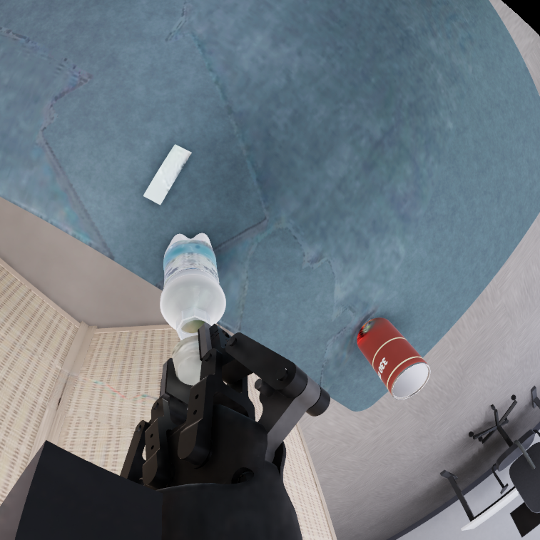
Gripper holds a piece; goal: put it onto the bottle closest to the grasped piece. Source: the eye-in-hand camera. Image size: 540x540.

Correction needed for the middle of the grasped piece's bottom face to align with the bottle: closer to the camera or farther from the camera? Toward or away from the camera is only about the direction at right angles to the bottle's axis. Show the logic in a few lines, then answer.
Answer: Leading end at [194, 353], bottle at [193, 330]
Gap along the axis ≈ 24.8 mm
Pushed straight on, it lands at [192, 333]
Its miss has a component of 2.5 px farther from the camera
Scale that way ≈ 1.12 px/mm
Offset = 2.5 / 1.12 = 2.2 mm
So: closer
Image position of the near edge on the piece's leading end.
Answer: [193, 335]
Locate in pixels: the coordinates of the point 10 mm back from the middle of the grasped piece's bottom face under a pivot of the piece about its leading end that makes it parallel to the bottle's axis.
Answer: [195, 362]
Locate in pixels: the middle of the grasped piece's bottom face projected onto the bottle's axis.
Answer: [195, 350]
